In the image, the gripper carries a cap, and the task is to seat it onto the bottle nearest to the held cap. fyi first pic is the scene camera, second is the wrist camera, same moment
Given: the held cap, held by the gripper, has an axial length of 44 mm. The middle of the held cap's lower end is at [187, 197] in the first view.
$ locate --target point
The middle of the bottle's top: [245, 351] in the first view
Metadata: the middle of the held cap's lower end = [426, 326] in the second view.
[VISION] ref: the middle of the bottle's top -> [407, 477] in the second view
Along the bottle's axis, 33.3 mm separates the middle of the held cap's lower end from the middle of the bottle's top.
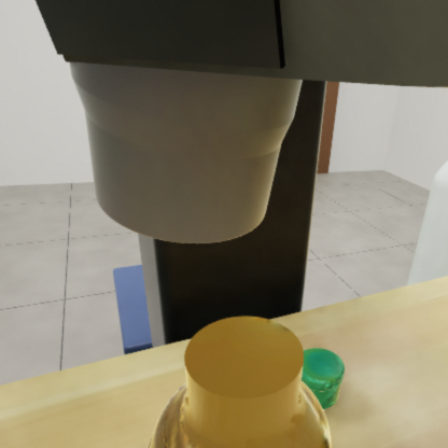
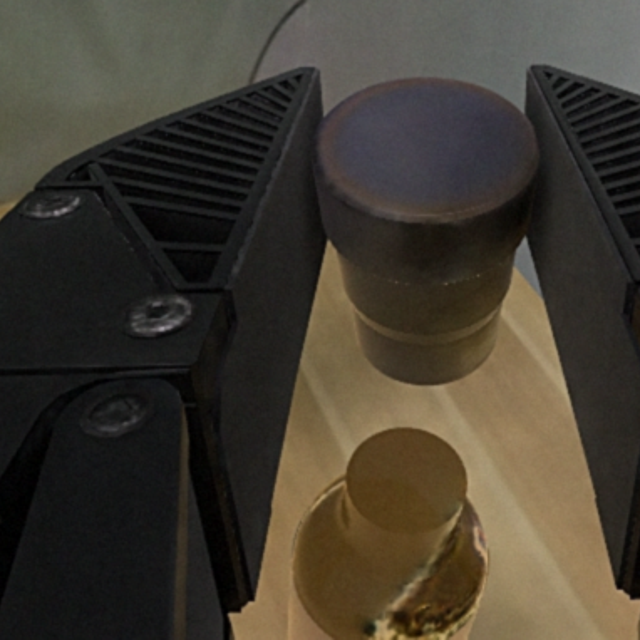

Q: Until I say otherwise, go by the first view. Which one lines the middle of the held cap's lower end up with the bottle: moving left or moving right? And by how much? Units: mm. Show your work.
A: Bottom at [187, 197], bottle at [245, 351]
Gap along the axis ≈ 33.3 mm
Pushed straight on, it lands at [195, 350]
Its miss has a component of 49.7 px left
Scale that way ≈ 4.9 px/mm
Offset = 49.7 / 4.9 = 10.1 mm
Answer: right, 10.1 mm
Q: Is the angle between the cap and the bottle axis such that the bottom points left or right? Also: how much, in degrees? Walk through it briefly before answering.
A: Bottom at [187, 197]
10 mm back along its center line: [191, 138]
If it were straight, that would be at [183, 134]
The difference has a component of 8.4 px right
At about 6.9 px/mm, that's 8.4 / 6.9 = 1.2 mm
Its top leans asin(1.2 / 10) = 7° that way, so its bottom points left
Answer: left, 7 degrees
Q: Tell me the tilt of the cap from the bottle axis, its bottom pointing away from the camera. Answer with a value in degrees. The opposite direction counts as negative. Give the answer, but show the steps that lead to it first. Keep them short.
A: If it were straight, the cap would be seen about 71° from end-on
It's seen about 61° from end-on
Its top leans 71 - 61 = 10° towards the camera, so its bottom points away from the camera
Answer: 10
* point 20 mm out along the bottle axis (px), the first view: [247, 269]
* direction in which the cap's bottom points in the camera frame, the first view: [-0.25, 0.78, 0.58]
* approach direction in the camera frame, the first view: [-0.10, 0.87, 0.47]
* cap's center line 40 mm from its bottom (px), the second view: [423, 164]
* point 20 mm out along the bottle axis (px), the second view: [419, 415]
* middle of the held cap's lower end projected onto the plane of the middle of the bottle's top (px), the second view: [405, 435]
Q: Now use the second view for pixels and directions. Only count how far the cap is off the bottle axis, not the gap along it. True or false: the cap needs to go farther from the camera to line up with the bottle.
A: False
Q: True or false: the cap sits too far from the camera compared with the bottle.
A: True
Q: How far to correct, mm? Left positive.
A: -1.9 mm
